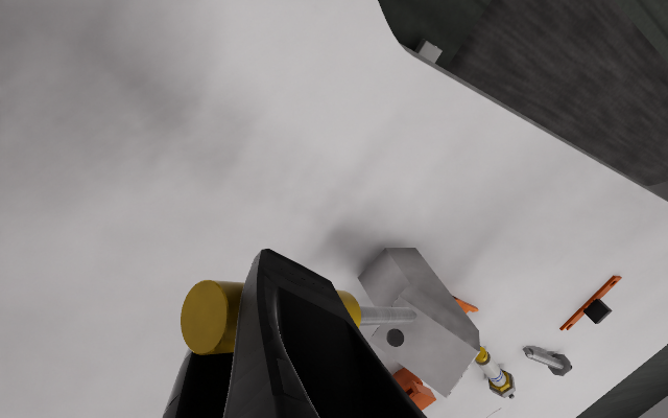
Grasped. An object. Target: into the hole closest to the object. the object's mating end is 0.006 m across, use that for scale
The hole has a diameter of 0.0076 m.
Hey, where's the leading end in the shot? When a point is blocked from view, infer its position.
[414, 315]
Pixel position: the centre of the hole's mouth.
[395, 337]
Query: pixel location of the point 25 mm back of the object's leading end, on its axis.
[382, 315]
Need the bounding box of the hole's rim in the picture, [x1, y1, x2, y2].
[386, 328, 404, 346]
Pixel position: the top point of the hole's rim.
[395, 328]
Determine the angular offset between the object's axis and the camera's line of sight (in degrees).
25
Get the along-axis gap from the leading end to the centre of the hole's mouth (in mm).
12
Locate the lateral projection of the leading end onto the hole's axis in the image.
[390, 345]
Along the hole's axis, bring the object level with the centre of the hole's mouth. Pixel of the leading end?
[417, 309]
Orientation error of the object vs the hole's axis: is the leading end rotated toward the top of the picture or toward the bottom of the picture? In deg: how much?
10 deg down
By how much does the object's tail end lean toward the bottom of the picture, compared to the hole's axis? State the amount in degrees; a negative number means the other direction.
-10
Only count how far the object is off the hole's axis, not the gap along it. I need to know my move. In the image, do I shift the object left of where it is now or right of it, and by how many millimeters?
Left of it, 9 mm
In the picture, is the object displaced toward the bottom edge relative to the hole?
No
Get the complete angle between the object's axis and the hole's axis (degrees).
21
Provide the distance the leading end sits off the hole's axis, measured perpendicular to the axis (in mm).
15
